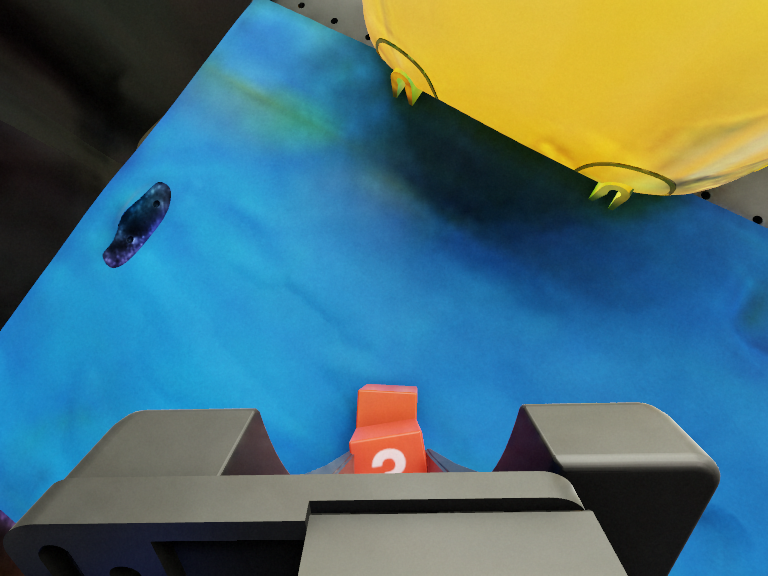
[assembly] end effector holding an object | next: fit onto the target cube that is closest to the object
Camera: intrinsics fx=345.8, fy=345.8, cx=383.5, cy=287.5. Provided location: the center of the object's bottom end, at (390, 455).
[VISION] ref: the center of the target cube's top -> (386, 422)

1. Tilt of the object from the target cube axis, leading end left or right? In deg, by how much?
4° left

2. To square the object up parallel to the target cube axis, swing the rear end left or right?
Left
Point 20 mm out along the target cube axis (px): (381, 432)
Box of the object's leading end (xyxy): [355, 417, 427, 494]

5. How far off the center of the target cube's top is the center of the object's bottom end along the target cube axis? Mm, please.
Unclear from nearly end-on: roughly 0 to 8 mm. A look from the side would settle it.

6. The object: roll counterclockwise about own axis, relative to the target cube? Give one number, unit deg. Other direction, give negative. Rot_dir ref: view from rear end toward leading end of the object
11

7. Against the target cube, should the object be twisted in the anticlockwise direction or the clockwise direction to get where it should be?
clockwise

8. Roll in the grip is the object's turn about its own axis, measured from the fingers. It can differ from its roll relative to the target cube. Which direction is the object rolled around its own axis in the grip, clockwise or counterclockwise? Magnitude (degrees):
8° counterclockwise
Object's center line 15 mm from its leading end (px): (390, 464)

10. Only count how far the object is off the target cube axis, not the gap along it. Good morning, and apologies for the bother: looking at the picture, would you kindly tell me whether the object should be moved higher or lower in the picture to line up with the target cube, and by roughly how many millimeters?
Higher, by 14.3 mm

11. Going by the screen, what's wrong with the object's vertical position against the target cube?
It's low
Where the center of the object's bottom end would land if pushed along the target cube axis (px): (391, 454)
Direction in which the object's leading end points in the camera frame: [0.02, 0.20, 0.98]
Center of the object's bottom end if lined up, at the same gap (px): (385, 423)

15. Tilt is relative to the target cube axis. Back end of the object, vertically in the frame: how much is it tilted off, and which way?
2°, up

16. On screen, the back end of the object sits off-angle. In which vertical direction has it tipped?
Up
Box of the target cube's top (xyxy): [354, 389, 417, 457]
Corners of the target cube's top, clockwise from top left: (357, 389), (417, 392), (415, 457), (354, 453)
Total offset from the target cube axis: 14.5 mm
